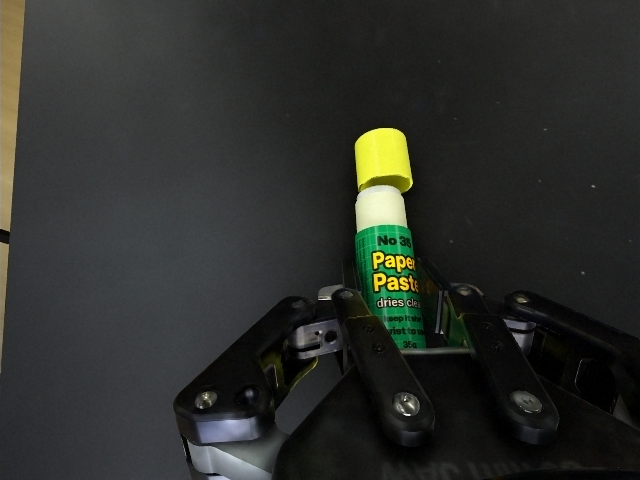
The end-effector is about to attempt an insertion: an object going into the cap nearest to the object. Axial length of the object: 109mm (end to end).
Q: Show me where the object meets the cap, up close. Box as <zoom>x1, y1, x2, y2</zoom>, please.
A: <zoom>250, 130, 480, 360</zoom>
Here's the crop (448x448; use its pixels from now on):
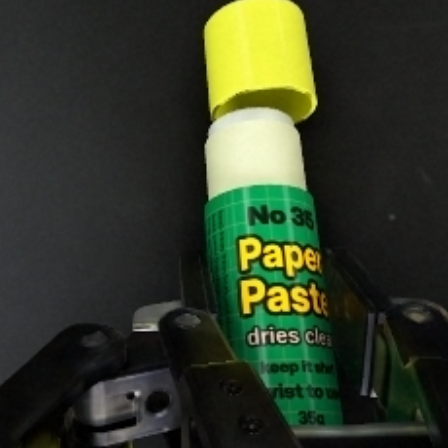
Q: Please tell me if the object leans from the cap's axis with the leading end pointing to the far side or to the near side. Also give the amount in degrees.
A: 4° to the far side
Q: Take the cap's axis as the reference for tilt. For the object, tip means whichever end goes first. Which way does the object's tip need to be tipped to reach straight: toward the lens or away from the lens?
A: Toward the lens, by 4°.
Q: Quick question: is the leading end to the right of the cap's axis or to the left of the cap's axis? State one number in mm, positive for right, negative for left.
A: -4
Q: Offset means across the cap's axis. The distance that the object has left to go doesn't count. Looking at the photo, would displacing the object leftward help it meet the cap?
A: No
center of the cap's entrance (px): (263, 111)
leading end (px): (250, 128)
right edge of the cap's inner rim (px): (312, 104)
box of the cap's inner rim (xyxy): [215, 88, 312, 132]
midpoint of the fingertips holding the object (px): (261, 282)
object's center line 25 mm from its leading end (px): (258, 207)
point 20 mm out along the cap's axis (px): (270, 176)
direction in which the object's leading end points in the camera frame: [-0.02, -0.93, 0.37]
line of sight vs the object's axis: 61°
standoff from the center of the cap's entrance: 4 mm
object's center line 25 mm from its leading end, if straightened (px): (259, 209)
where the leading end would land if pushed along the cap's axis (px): (249, 116)
